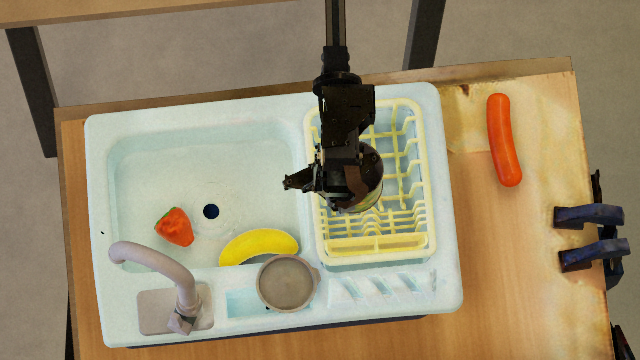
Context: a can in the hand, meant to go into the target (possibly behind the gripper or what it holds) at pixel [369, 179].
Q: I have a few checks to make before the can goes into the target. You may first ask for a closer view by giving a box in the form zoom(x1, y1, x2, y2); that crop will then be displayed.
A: zoom(150, 0, 510, 360)
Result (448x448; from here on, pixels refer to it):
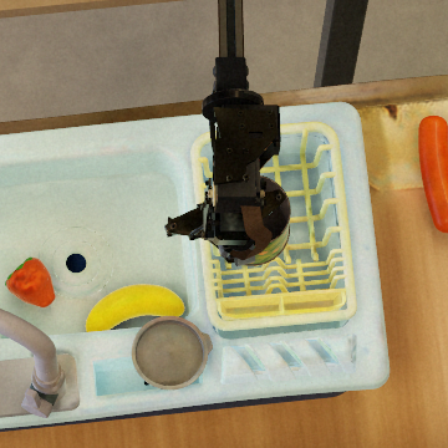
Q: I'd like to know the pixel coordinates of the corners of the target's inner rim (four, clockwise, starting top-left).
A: (197, 139), (329, 127), (350, 309), (216, 322)
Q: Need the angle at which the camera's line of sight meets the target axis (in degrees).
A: 17°
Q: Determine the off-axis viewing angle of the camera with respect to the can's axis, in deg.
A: 17°
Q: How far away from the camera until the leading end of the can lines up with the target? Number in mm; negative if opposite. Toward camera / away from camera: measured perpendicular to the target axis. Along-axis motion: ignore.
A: 17
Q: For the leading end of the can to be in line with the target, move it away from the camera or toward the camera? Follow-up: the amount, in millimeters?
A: Away, 17 mm
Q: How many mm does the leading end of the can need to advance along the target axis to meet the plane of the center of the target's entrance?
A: Can't tell exactly at this size: roughly 0 to 111 mm. A closer look would help.
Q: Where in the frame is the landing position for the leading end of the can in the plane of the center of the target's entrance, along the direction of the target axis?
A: (250, 239)
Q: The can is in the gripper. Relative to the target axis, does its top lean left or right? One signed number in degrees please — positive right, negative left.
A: 0
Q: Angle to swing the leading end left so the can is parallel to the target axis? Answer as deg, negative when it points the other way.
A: 0
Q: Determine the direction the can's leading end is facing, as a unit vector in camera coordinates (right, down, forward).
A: [-0.01, 0.29, 0.96]
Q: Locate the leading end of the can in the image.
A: (251, 229)
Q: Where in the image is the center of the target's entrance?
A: (273, 223)
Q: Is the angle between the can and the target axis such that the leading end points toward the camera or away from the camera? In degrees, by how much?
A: 0°
